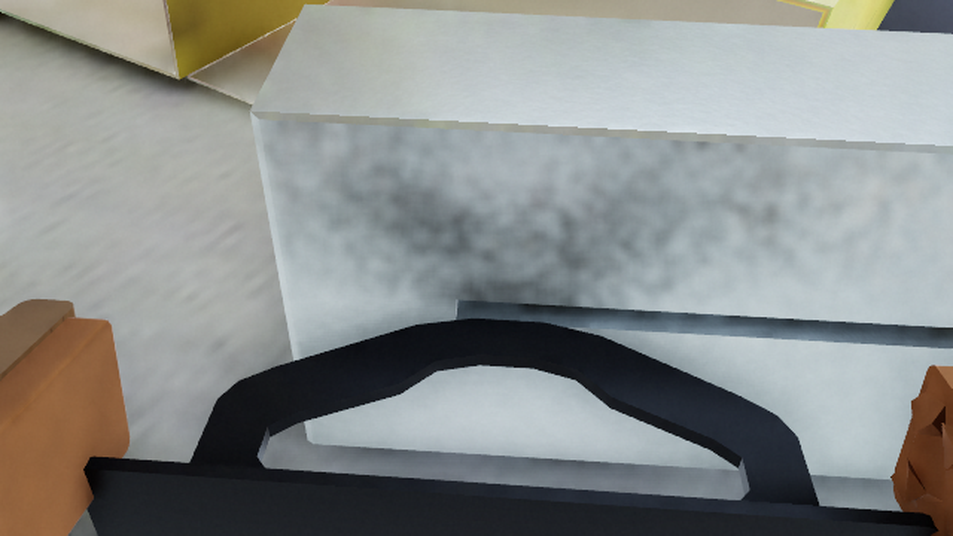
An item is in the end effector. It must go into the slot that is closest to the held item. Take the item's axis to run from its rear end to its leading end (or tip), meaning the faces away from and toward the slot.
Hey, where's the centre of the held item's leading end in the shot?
(508, 325)
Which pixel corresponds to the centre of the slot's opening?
(714, 325)
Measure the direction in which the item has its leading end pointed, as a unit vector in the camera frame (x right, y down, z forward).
[0.07, -0.60, 0.80]
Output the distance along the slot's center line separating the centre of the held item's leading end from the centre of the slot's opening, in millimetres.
1.5
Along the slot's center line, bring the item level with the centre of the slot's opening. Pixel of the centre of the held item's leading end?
(509, 315)
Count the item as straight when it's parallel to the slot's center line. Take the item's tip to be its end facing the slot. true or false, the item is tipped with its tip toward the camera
false
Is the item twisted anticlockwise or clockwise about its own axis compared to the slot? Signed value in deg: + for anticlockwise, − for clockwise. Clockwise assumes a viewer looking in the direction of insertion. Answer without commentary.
0
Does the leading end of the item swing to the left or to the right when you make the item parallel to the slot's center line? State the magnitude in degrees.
0 degrees
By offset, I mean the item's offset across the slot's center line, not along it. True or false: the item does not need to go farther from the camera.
False
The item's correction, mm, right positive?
20.1 mm
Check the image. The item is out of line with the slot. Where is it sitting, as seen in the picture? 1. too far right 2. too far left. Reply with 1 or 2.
2
